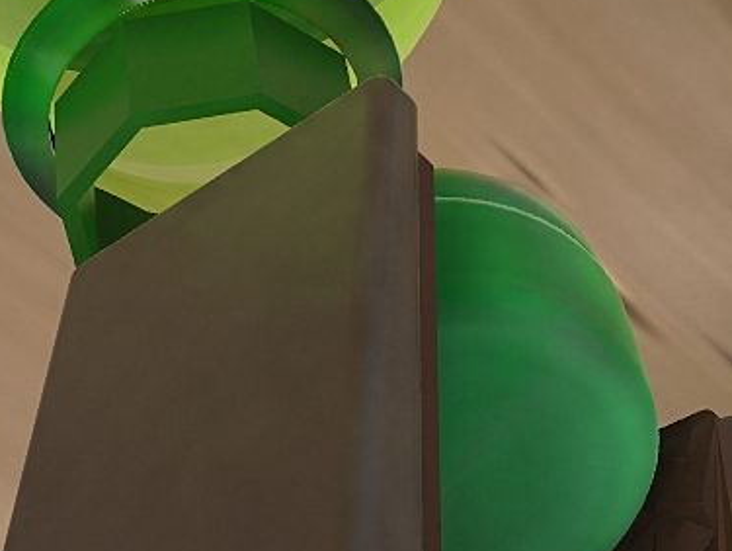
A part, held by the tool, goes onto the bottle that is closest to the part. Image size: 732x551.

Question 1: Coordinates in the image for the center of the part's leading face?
(406, 340)
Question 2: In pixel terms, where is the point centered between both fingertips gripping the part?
(429, 362)
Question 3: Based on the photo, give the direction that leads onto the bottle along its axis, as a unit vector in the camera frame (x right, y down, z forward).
[-0.14, -0.68, 0.72]
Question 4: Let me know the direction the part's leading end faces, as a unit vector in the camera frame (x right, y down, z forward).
[-0.12, -0.58, 0.80]
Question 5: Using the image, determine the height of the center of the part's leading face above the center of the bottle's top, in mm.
14.6
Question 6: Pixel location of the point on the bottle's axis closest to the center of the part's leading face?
(238, 361)
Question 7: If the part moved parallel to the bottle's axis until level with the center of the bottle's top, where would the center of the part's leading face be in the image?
(376, 203)
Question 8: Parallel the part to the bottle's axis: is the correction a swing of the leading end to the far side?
no
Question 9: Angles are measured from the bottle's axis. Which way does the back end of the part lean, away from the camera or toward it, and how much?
Toward the camera, 7 degrees.
